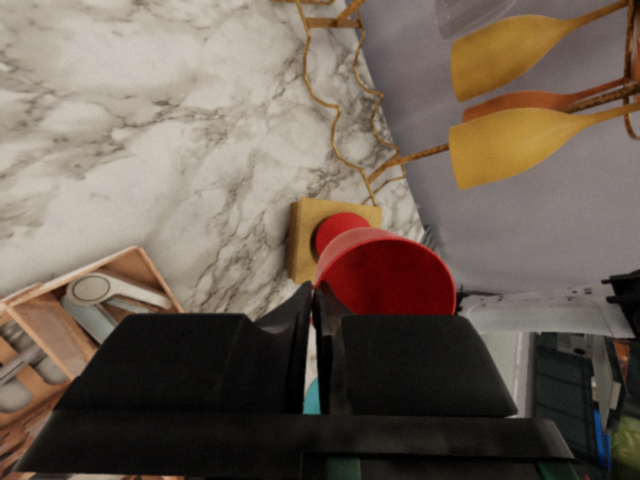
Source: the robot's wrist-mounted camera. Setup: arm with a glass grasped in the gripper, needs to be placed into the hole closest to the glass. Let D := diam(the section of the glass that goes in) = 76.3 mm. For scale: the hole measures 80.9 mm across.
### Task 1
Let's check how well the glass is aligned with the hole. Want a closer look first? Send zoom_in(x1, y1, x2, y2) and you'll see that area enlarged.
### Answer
zoom_in(230, 80, 520, 370)
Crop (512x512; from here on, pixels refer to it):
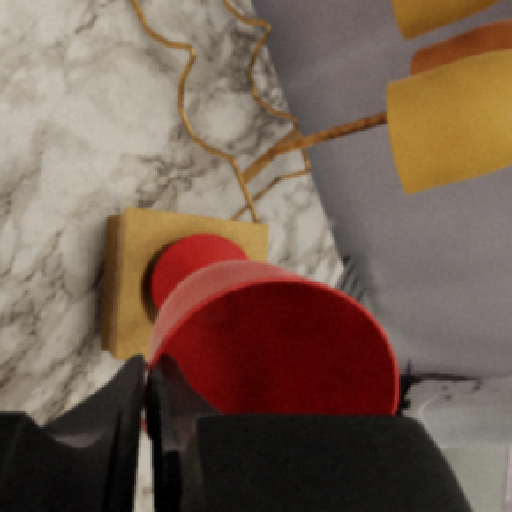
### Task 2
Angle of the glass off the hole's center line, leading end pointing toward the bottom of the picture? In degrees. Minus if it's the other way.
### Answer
-13
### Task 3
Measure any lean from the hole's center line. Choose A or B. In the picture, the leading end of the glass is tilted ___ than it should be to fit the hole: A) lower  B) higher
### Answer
B
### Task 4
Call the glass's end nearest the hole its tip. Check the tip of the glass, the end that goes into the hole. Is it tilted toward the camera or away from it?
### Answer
Away from it
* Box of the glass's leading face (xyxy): [151, 233, 254, 334]
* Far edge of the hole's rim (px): x=242, y=293
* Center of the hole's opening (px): x=192, y=290
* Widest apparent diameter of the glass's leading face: 104 px
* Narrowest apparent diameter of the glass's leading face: 100 px
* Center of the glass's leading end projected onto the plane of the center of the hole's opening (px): x=198, y=285
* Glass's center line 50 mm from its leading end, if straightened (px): x=230, y=286
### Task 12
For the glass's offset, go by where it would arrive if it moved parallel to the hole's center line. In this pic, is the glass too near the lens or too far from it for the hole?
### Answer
Too far
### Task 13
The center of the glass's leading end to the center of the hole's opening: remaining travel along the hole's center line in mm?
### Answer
Hard to tell from this far: about 0 to 27 mm. A closer look would help.
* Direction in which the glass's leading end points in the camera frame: [-0.03, -0.23, 0.97]
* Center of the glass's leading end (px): x=203, y=285
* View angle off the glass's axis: 16 degrees
